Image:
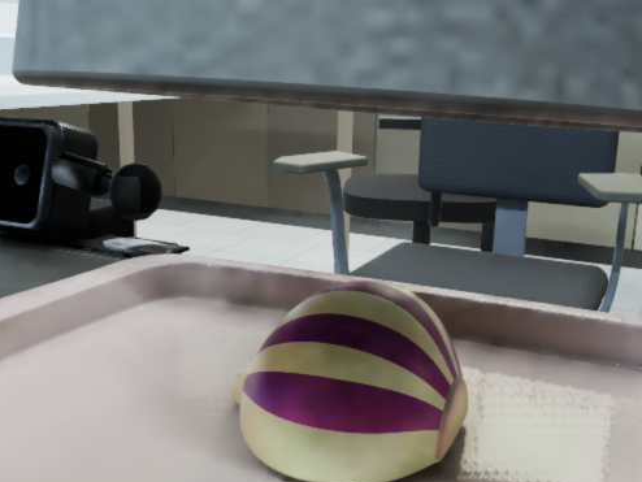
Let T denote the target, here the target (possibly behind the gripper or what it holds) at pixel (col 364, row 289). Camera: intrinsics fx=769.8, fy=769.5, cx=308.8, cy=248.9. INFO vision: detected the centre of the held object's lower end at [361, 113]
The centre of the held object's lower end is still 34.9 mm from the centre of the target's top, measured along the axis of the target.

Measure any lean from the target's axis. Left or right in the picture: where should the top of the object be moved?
Left
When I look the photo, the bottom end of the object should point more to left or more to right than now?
right
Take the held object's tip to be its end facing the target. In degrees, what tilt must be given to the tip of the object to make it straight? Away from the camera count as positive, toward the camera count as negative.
+4.5°
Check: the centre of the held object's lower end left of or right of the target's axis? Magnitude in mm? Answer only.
Left, 1.7 mm
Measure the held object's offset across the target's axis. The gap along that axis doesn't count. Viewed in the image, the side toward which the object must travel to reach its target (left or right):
Right
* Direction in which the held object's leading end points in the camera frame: [-0.07, 0.98, 0.17]
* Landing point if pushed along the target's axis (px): [355, 287]
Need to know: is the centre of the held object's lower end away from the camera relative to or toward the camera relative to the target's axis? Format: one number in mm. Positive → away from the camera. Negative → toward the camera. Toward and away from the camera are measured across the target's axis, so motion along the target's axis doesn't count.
+0.7
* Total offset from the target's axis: 1.8 mm
